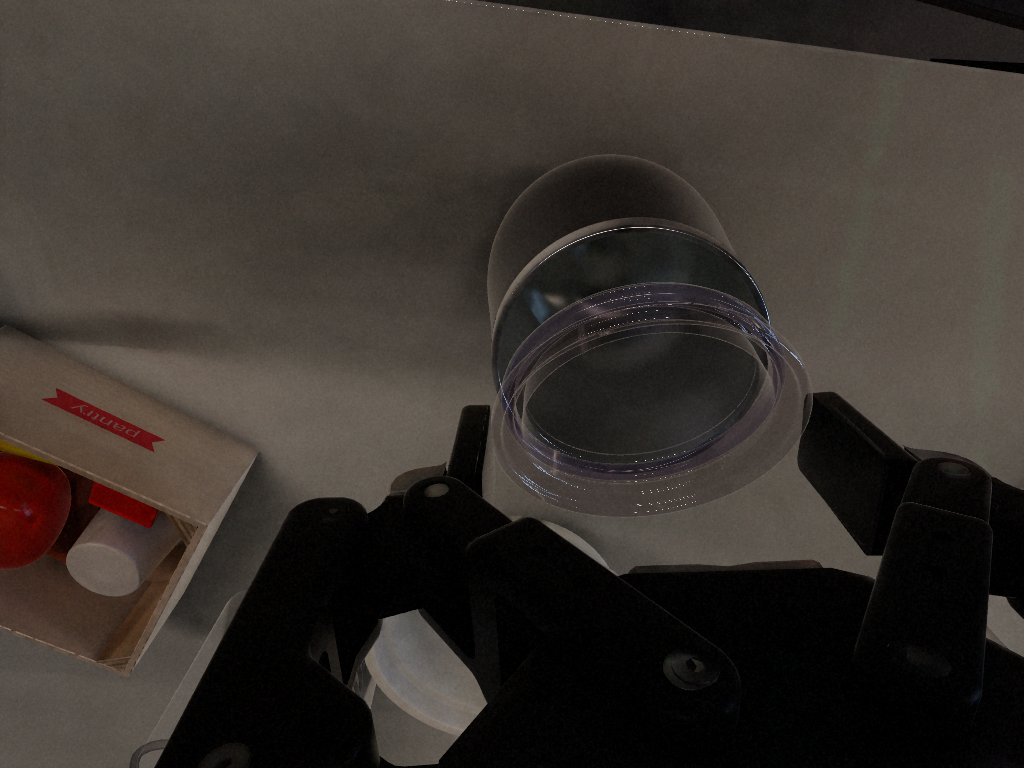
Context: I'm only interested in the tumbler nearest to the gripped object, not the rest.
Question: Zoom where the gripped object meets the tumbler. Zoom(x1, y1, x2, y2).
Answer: zoom(380, 10, 930, 560)
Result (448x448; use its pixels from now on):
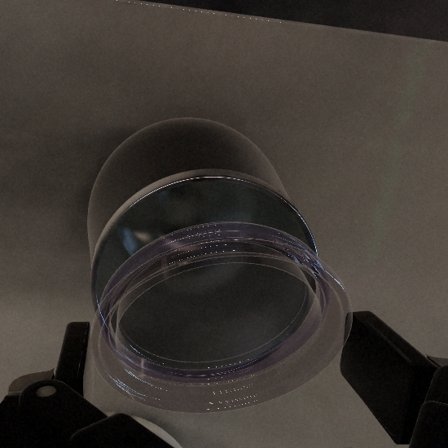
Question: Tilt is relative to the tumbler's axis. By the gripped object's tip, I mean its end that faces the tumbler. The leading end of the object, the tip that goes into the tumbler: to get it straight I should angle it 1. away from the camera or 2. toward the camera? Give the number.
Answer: 1
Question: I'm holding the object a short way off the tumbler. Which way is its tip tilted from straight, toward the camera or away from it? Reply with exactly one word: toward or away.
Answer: toward
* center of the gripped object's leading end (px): (209, 305)
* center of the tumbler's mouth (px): (203, 287)
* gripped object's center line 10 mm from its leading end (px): (214, 328)
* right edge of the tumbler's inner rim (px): (313, 255)
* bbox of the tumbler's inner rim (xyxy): [95, 181, 313, 374]
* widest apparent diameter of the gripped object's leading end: 219 px
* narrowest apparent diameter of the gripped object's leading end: 143 px
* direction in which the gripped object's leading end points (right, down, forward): [-0.02, -0.73, 0.68]
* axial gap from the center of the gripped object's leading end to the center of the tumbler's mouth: 12.4 mm
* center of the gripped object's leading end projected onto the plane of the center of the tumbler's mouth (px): (204, 288)
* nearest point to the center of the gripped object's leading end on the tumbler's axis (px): (208, 304)
